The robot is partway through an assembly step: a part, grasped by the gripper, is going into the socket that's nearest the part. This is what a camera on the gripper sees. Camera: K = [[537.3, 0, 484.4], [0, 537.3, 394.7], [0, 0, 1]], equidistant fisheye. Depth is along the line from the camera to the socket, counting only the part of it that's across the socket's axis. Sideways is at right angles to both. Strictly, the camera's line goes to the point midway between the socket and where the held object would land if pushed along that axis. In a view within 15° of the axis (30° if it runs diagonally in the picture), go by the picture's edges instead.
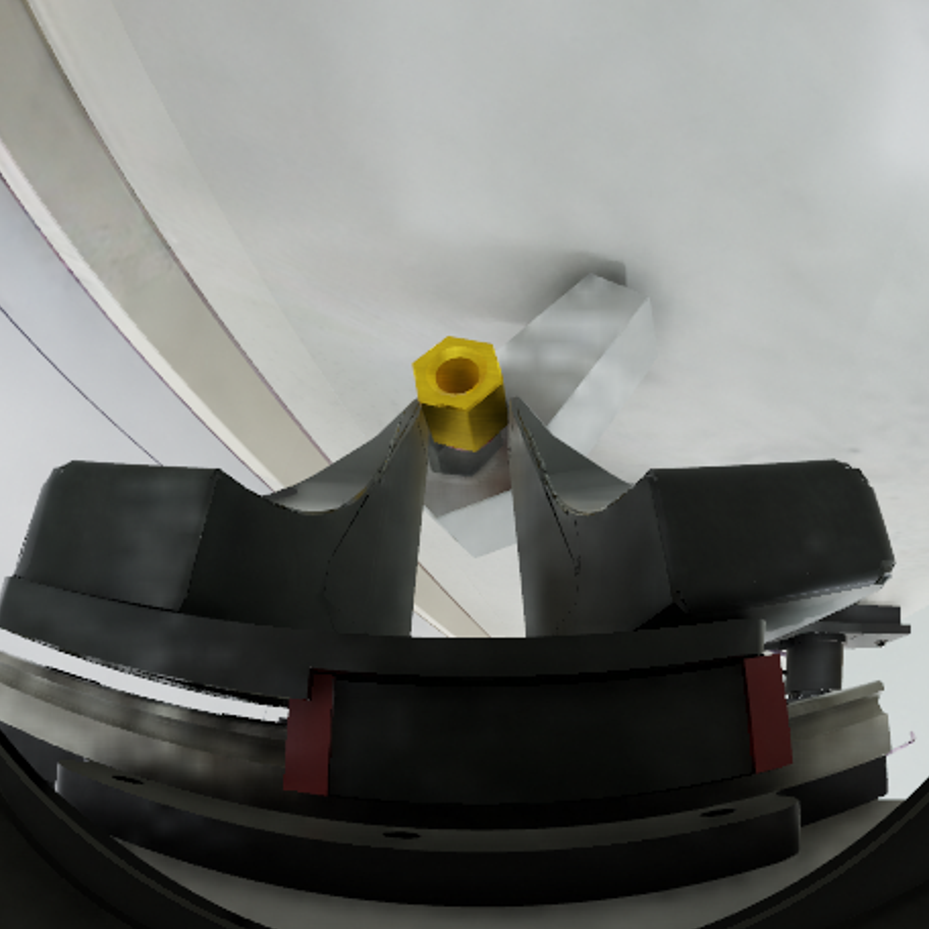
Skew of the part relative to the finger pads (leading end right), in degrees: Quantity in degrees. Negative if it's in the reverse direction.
5
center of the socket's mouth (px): (463, 440)
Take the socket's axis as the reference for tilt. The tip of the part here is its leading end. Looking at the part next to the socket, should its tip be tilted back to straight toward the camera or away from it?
Its tip should be tilted back toward the camera.
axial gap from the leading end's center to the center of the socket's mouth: 6.8 mm
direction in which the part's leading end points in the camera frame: [0.09, 0.55, 0.83]
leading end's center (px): (468, 424)
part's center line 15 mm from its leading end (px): (462, 396)
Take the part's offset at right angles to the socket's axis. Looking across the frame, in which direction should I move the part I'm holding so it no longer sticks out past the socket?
To the left.
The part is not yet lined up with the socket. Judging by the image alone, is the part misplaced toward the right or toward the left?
Toward the right
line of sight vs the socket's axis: 39°
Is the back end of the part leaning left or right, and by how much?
Right, 9°
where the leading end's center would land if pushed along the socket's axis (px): (476, 436)
